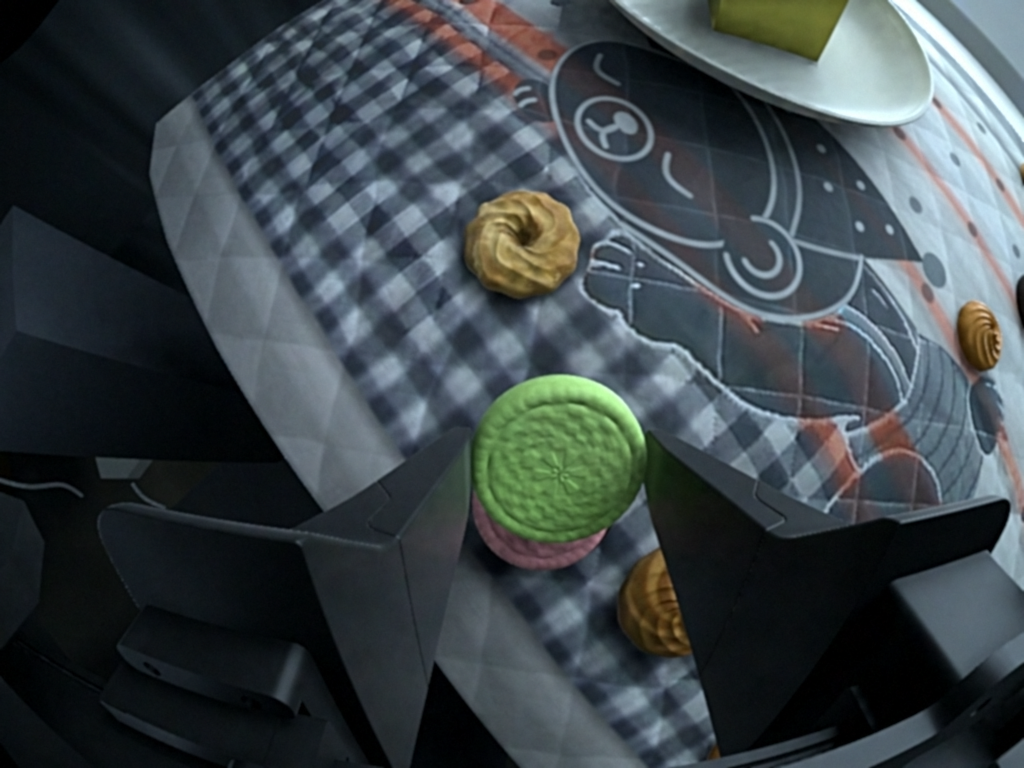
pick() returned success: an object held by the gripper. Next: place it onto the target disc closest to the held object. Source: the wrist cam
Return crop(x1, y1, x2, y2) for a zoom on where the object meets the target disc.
crop(390, 270, 810, 690)
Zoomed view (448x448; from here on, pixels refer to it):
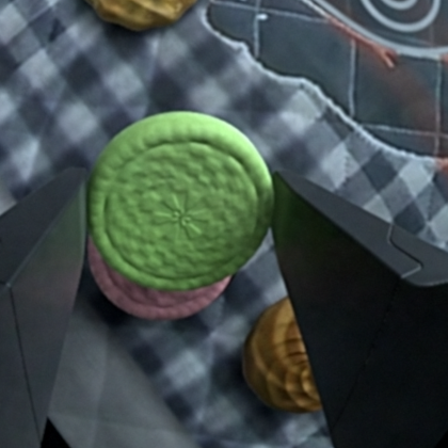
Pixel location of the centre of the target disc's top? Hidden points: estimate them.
(162, 248)
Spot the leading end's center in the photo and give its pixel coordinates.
(177, 196)
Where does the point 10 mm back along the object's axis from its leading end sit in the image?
(181, 217)
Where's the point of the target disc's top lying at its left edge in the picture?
(87, 248)
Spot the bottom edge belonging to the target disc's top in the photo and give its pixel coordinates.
(162, 321)
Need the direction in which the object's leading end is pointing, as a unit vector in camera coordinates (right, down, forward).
[0.01, -0.29, 0.96]
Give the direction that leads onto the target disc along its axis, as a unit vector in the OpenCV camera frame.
[0.07, 0.15, 0.99]
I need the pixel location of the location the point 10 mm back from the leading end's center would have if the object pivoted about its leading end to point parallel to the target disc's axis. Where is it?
(179, 196)
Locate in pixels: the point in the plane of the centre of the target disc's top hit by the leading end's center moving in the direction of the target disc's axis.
(176, 197)
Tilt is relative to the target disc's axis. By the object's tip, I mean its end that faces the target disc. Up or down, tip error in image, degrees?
Up 26°
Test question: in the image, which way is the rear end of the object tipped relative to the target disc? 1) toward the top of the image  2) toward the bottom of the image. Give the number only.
2
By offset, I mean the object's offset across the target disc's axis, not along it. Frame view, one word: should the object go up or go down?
down
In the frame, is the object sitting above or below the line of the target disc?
Above
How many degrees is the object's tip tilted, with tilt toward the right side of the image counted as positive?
-3°
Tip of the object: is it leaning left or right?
Left.
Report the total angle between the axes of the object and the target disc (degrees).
26
